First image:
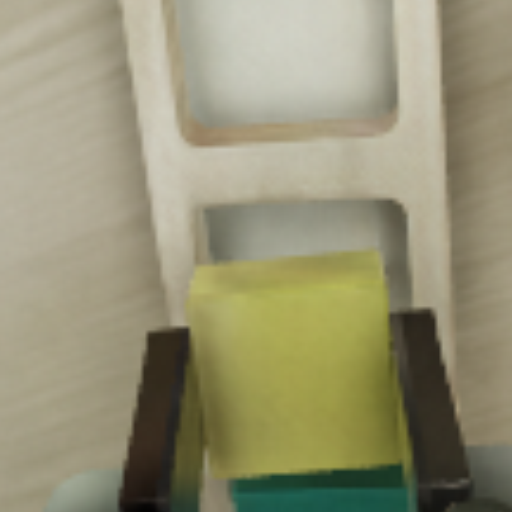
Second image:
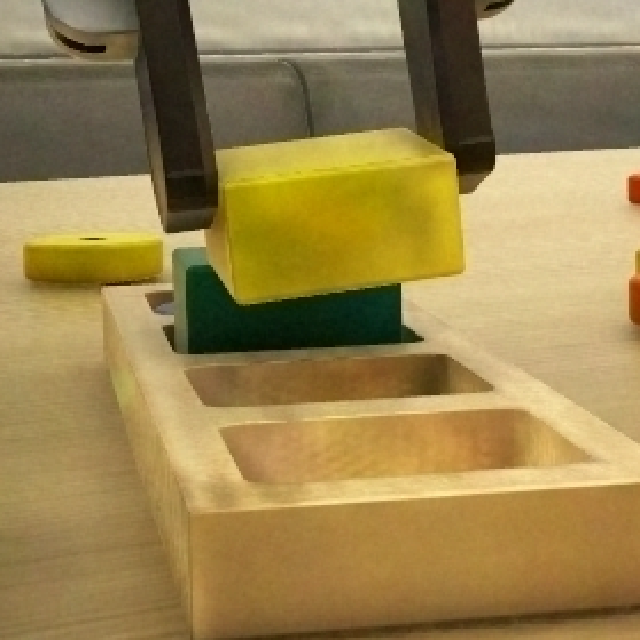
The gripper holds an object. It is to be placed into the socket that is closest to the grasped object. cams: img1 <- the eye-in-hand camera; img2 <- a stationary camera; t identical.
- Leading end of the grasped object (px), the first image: x=296, y=341
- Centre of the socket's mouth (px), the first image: x=305, y=298
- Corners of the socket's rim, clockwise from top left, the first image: x=188, y=207, x=407, y=196, x=418, y=385, x=213, y=390
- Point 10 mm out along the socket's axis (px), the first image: x=301, y=324
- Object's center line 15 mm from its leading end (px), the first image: x=295, y=380
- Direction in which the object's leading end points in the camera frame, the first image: [0.06, -0.28, 0.96]
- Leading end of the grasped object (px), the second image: x=332, y=269
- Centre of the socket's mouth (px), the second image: x=333, y=378
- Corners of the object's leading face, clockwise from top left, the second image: x=207, y=264, x=418, y=236, x=468, y=275, x=236, y=307
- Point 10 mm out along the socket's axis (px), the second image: x=331, y=308
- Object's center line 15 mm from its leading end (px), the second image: x=322, y=165
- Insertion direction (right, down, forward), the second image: [0.02, 1.00, 0.08]
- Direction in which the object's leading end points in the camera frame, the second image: [0.09, 0.98, 0.18]
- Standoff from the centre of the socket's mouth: 15.4 mm
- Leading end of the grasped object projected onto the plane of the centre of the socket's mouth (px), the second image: x=336, y=377
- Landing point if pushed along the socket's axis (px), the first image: x=303, y=300

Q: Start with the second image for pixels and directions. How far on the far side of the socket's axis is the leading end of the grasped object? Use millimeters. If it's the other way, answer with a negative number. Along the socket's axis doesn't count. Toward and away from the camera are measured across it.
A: 0.4

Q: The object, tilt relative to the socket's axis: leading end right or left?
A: Right

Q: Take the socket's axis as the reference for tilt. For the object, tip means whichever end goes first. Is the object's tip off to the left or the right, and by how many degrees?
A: The right, 4°

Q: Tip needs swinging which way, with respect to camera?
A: Toward the camera.

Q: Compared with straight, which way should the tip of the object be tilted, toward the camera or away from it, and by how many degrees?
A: Toward the camera, 6°

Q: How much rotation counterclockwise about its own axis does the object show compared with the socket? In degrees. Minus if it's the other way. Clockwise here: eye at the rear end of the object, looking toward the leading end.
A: 1

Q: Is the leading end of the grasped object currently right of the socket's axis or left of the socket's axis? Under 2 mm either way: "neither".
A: neither
